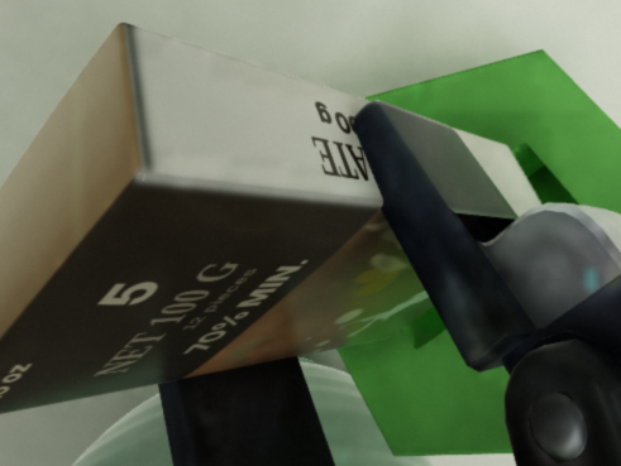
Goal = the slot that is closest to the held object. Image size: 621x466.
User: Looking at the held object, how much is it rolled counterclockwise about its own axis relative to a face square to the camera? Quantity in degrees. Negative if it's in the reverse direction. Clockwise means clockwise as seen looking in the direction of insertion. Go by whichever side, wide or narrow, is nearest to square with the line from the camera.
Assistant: +32
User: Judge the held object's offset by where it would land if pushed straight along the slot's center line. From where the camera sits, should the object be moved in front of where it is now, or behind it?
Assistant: in front
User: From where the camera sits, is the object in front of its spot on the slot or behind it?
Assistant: behind
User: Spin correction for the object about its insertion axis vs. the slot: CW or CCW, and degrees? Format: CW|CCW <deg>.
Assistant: CCW 8
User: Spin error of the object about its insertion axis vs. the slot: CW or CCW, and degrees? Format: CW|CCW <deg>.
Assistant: CW 8
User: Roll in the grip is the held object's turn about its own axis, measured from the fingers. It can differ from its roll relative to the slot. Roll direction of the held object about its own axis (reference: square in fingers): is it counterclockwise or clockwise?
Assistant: Clockwise
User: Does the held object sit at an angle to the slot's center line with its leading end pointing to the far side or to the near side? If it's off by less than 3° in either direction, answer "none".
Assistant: Near side
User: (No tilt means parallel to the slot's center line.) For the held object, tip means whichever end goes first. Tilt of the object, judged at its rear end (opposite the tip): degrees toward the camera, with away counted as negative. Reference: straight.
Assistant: -14°
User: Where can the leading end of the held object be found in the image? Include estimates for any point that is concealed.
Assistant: [445, 242]
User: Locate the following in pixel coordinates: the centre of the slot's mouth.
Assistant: [470, 244]
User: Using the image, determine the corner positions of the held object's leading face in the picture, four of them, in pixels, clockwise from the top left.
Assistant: [360, 259], [506, 139], [554, 222], [388, 339]
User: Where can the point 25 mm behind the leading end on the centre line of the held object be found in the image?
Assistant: [361, 241]
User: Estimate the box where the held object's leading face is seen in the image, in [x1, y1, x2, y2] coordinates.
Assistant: [360, 139, 554, 339]
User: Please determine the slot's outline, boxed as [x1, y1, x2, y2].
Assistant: [368, 137, 586, 353]
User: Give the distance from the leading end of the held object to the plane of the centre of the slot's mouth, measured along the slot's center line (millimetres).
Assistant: 8.9
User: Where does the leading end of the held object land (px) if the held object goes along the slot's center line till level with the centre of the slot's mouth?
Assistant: [460, 243]
